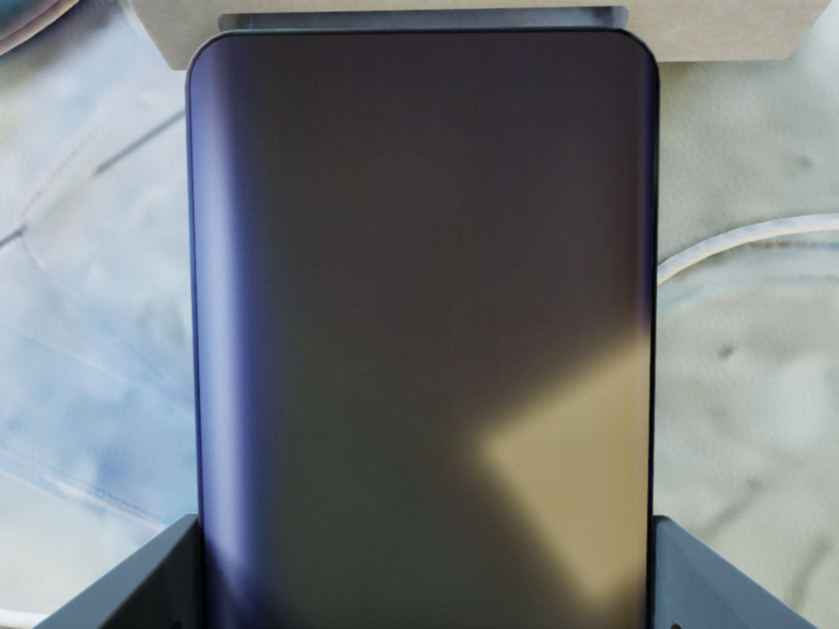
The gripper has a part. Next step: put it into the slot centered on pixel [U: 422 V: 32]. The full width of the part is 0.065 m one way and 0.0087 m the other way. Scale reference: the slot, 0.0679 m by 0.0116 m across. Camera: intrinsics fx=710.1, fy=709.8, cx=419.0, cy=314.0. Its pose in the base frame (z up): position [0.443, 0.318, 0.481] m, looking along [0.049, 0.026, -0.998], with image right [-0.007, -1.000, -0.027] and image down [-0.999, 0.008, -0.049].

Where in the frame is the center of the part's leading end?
(421, 31)
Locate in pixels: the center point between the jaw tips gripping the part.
(425, 545)
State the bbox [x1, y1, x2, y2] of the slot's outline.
[213, 5, 633, 57]
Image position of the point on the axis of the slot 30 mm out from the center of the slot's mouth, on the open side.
(422, 196)
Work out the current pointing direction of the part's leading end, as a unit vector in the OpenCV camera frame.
[-0.01, -1.00, -0.08]
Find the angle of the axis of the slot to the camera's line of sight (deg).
54°
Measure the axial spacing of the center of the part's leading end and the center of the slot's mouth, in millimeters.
13.9 mm
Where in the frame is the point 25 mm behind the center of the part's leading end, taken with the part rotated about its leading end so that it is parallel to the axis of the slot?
(421, 198)
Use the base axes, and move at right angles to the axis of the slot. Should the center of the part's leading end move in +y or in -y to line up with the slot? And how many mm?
+y, 0.3 mm
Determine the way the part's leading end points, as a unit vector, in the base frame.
[0.99, 0.00, 0.13]
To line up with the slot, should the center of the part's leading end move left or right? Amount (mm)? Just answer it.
Right, 0.1 mm
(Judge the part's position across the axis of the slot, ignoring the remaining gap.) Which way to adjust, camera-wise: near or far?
Far.
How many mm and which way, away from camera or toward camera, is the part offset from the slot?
19.1 mm toward the camera.
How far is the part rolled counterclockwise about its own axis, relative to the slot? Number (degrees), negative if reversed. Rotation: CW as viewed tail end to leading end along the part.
-1
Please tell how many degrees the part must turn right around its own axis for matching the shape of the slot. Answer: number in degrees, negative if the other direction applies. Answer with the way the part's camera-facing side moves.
-1
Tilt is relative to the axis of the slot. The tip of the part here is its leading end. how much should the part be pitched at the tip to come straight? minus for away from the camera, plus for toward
-19°
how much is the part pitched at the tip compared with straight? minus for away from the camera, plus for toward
+19°
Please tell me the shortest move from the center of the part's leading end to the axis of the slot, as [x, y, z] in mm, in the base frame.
[-4.0, 0.3, -18.7]
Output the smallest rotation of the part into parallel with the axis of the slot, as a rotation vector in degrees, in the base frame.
[0, 19, 0]
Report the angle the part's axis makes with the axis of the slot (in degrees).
19°
